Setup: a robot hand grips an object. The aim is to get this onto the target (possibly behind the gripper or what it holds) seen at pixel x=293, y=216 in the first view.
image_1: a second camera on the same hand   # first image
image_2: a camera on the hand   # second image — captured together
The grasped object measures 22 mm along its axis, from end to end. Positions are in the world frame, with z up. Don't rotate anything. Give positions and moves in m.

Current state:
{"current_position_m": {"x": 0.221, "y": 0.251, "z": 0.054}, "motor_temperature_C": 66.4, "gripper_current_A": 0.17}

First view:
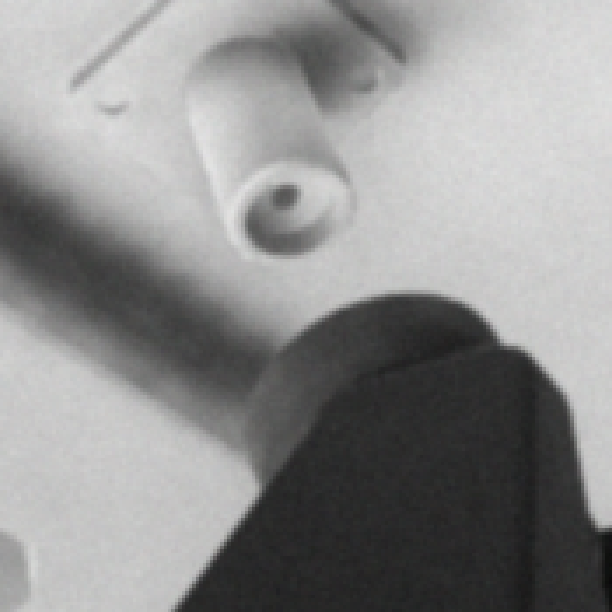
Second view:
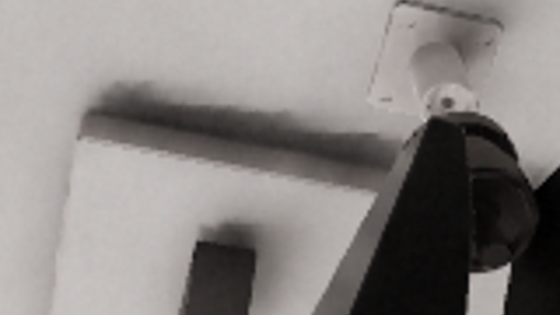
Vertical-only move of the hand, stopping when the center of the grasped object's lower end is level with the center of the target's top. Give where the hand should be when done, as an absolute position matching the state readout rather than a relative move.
{"x": 0.221, "y": 0.251, "z": 0.033}
